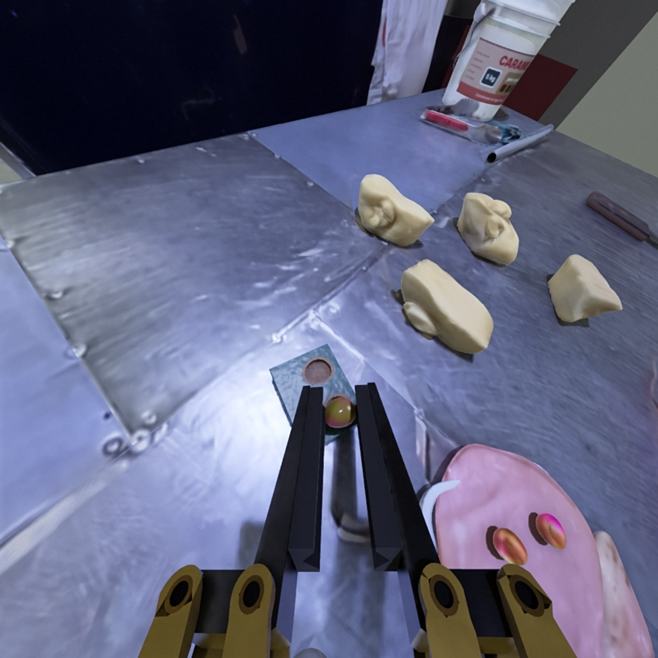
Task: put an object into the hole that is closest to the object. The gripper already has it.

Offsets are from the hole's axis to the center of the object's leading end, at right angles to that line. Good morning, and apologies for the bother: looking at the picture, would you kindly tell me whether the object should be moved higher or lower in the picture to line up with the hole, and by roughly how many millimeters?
Higher, by 5 mm
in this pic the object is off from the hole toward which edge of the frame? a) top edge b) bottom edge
b
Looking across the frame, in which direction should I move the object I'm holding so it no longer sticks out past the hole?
To the right.
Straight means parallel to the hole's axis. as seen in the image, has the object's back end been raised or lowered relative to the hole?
it's been raised.
